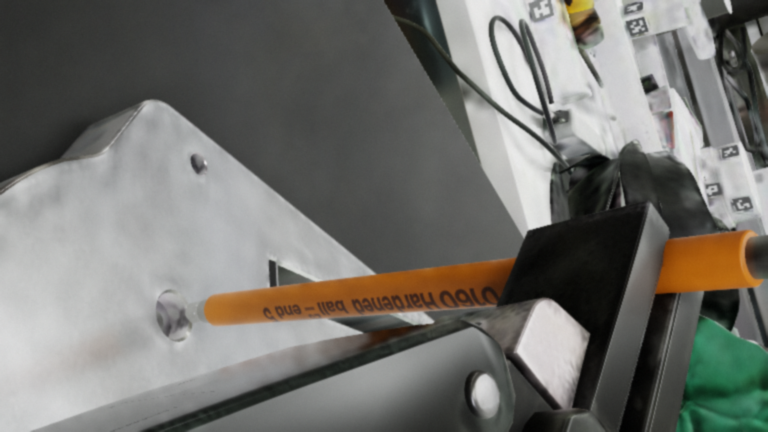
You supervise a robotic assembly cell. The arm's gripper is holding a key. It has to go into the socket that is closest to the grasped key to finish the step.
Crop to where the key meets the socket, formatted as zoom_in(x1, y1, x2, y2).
zoom_in(160, 240, 320, 400)
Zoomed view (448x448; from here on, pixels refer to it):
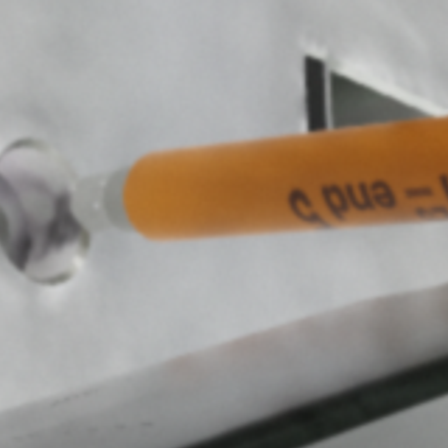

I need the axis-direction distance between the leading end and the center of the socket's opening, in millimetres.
5

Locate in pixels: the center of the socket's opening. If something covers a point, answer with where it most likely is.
(40, 211)

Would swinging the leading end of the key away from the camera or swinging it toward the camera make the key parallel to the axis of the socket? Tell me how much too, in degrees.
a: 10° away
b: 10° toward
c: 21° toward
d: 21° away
c

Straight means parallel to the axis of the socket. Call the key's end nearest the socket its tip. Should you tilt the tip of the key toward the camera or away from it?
toward

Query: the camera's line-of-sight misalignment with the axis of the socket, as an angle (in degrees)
51

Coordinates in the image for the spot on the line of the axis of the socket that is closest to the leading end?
(84, 198)

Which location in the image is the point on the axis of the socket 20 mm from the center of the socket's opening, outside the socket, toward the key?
(221, 157)

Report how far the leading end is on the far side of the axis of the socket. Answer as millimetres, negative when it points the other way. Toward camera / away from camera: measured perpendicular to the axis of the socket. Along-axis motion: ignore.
0

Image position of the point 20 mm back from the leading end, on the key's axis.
(219, 190)

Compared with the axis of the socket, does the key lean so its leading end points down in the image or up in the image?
up

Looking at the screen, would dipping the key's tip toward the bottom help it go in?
Yes

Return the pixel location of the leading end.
(89, 203)

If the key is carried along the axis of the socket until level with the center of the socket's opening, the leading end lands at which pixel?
(45, 216)
